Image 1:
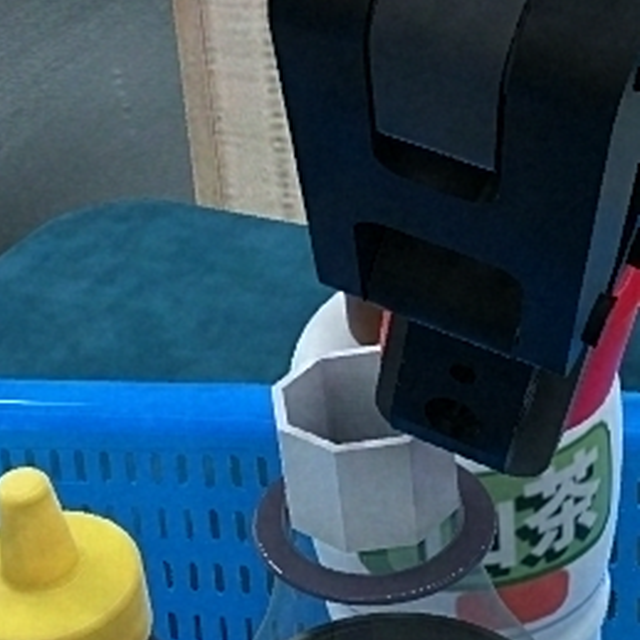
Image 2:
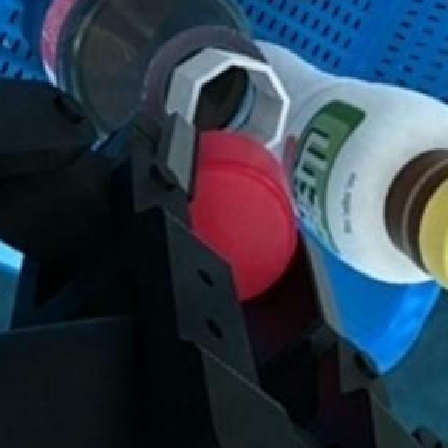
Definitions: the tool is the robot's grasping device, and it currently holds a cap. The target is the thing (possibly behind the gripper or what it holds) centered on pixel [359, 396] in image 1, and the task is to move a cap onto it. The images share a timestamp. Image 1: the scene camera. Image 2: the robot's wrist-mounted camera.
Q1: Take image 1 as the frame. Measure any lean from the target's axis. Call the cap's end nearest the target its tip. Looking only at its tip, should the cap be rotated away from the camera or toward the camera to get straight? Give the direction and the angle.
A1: Toward the camera, 14.6°
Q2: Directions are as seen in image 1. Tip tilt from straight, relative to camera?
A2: 14.6° away from the camera.
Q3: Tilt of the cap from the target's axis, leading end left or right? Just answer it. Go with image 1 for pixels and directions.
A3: Left
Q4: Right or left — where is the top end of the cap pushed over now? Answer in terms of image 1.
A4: It is pushed over to the right.
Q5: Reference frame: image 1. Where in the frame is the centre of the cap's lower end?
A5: (496,351)
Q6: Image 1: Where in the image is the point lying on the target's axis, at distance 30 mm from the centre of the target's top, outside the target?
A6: (338,205)
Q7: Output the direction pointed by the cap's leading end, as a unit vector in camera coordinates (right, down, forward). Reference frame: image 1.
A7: [0.06, 0.67, 0.74]
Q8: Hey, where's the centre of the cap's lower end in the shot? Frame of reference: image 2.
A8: (218,196)
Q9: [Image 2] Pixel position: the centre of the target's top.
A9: (238,112)
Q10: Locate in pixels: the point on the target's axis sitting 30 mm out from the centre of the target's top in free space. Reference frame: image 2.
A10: (291,144)
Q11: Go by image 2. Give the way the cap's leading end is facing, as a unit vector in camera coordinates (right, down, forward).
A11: [-0.05, -0.23, 0.97]
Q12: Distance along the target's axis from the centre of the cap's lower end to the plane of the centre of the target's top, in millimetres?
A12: 5.8 mm
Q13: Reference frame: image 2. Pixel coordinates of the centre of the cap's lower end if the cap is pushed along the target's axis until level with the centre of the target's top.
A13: (211,189)
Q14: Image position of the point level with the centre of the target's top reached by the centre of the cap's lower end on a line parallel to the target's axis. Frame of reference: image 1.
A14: (498,386)
